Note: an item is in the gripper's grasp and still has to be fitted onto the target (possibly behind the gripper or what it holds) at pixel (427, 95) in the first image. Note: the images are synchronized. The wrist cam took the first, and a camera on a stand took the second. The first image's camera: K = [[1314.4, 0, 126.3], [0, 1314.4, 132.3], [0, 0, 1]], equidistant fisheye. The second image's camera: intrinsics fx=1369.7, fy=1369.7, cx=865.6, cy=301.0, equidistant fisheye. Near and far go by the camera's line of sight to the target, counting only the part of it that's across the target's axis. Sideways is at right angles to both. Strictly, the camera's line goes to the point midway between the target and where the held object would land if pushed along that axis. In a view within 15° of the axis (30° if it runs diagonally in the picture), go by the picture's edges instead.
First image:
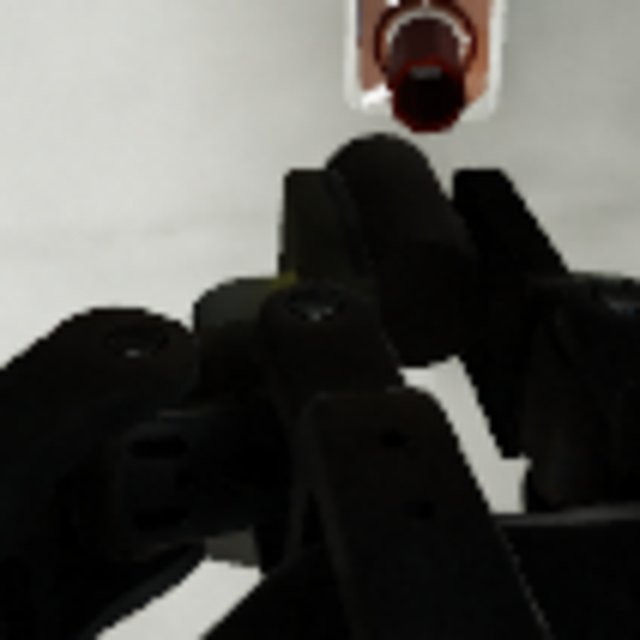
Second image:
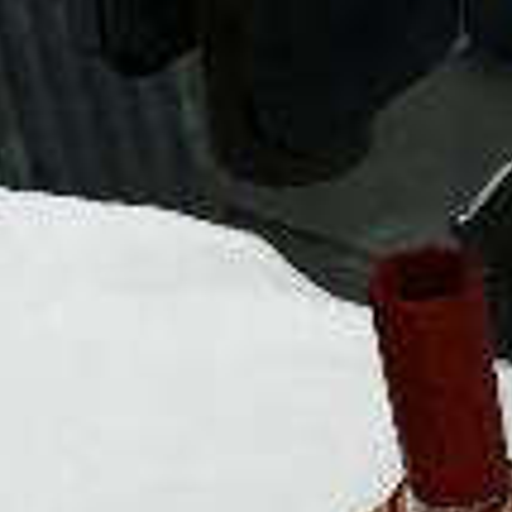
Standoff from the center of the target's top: 19.4 mm
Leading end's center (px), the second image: (292, 134)
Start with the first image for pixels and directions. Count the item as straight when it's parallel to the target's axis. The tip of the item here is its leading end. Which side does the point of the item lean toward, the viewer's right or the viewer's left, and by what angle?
The viewer's left, 11°
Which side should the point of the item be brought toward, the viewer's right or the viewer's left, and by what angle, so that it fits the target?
The viewer's right, 11°
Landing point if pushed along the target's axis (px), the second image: (324, 299)
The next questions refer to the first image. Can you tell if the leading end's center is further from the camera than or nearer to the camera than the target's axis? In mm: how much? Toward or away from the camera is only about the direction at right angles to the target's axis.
Further, 8.0 mm
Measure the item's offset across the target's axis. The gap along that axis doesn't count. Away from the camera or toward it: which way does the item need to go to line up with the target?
toward
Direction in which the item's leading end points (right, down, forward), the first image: [0.01, -0.36, 0.93]
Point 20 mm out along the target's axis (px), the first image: (429, 136)
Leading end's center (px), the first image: (375, 189)
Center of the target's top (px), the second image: (423, 277)
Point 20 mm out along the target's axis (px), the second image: (399, 107)
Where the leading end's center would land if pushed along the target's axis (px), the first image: (378, 145)
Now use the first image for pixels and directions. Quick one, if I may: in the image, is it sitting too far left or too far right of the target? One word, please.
left
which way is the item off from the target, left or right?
left
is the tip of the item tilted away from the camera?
no
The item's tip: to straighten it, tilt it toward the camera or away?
Away, by 4°.
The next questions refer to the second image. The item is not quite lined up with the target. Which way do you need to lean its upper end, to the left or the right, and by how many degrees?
To the left, 6°
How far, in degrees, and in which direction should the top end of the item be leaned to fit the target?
6° to the left
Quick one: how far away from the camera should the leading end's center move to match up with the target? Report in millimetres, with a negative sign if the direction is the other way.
0.6
